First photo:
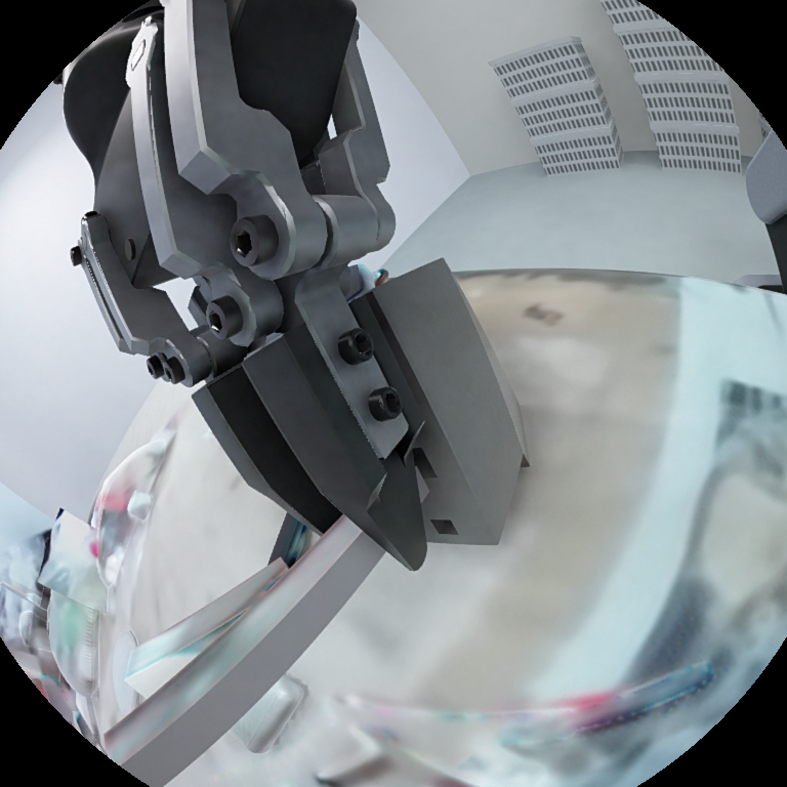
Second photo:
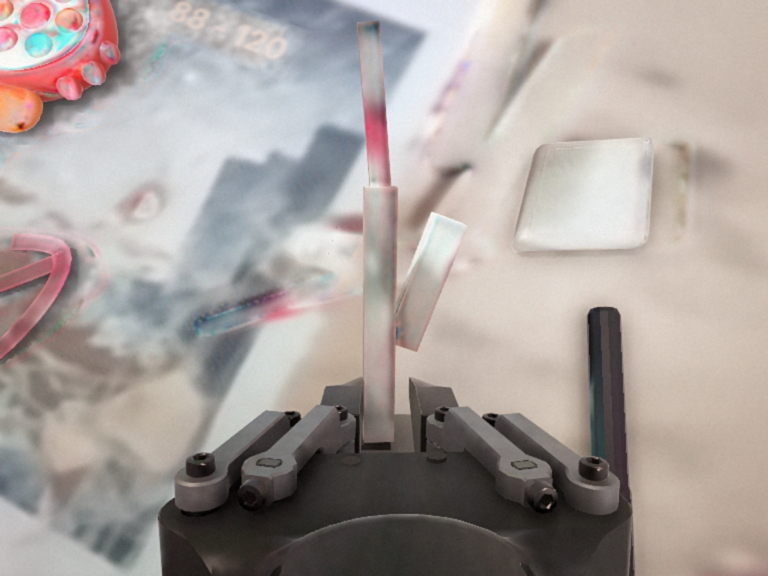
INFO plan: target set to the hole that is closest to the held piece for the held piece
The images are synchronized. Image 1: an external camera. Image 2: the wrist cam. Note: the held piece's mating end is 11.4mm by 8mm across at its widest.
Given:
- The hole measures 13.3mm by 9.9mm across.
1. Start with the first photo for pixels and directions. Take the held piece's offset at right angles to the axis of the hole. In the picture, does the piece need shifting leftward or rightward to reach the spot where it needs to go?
It needs shifting leftward.
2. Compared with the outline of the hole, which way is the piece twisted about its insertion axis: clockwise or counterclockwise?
It's twisted counterclockwise.
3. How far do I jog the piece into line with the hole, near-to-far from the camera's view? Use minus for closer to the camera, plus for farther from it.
-4 mm
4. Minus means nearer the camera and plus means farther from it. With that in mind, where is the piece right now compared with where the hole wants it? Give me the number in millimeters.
+4 mm
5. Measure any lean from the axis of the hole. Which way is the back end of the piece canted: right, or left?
It's canted left.
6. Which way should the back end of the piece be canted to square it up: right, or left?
It should be canted right.
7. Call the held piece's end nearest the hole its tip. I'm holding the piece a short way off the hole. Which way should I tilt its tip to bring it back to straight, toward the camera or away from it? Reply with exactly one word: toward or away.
toward
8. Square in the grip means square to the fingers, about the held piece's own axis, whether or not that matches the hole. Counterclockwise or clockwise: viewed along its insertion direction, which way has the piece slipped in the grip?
It has slipped counterclockwise in the grip.
